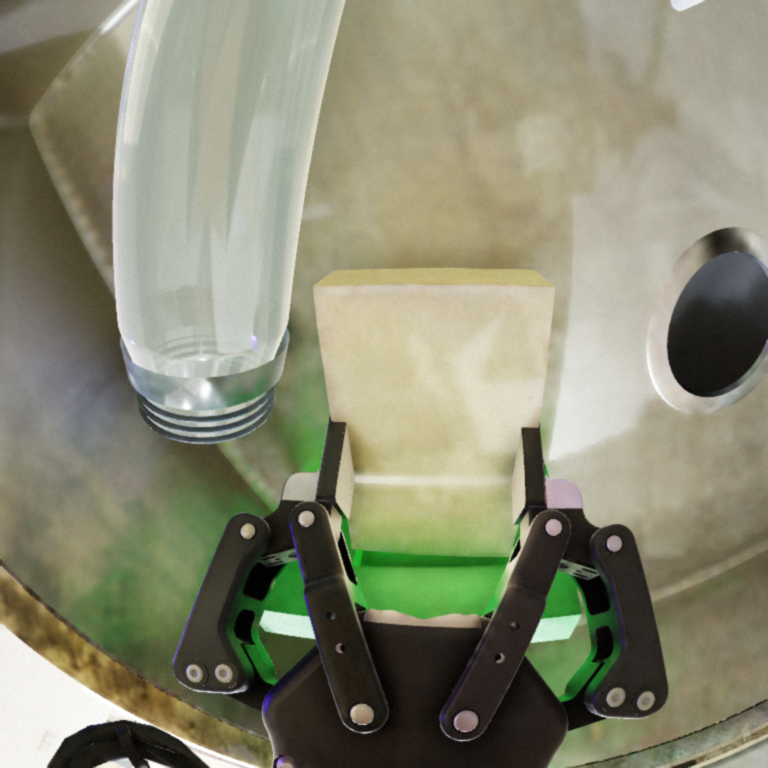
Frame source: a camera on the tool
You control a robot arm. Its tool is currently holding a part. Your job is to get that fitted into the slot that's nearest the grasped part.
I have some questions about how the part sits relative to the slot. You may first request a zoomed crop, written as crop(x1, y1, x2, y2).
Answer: crop(220, 230, 660, 670)
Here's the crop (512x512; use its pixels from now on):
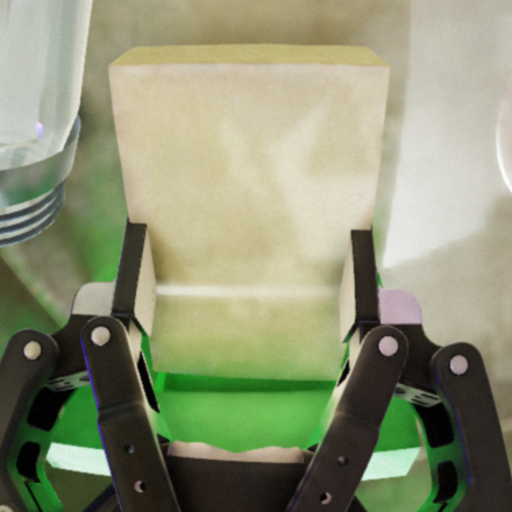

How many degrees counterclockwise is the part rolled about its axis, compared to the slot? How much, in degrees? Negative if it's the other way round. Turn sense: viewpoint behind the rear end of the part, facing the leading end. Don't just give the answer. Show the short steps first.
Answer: Across its leading end, its midline runs from [159, 350] to [335, 357]
Matched to the slot, that would run from [158, 351] to [335, 356]
So it's rolled about 1° clockwise
So: -1

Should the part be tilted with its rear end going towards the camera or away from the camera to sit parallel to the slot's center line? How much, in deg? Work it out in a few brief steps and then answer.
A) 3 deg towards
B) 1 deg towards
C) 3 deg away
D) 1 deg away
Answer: Leading end at [246, 355]
50 mm back along its center line: [250, 249]
If it were straight, that would be at [238, 254]
The difference has a component of 5.0 px away from the camera
At about 2.0 px/mm, that's 5.0 / 2.0 = 2.5 mm
Its rear end leans asin(2.5 / 50) = 3° that way, so its leading end points towards the camera
So: A

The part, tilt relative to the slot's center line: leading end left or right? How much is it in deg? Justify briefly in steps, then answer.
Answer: Leading end at [246, 355]
50 mm back along its center line: [250, 249]
If it were straight, that would be at [238, 254]
The difference has a component of 12.6 px right
At about 3.21 px/mm, that's 12.6 / 3.21 = 3.9 mm
Its rear end leans asin(3.9 / 50) = 4° that way, so its leading end points left
So: Left, 4 deg

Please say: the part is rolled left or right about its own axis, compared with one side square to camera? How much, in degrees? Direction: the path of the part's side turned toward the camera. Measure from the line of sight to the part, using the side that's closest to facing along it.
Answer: Left, 1 deg
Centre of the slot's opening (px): [249, 364]
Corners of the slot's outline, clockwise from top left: [165, 338], [336, 334], [344, 388], [154, 390]
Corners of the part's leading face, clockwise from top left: [164, 329], [332, 335], [338, 381], [153, 373]
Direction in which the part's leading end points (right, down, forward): [0.05, 0.89, 0.44]
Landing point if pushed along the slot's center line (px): [247, 364]
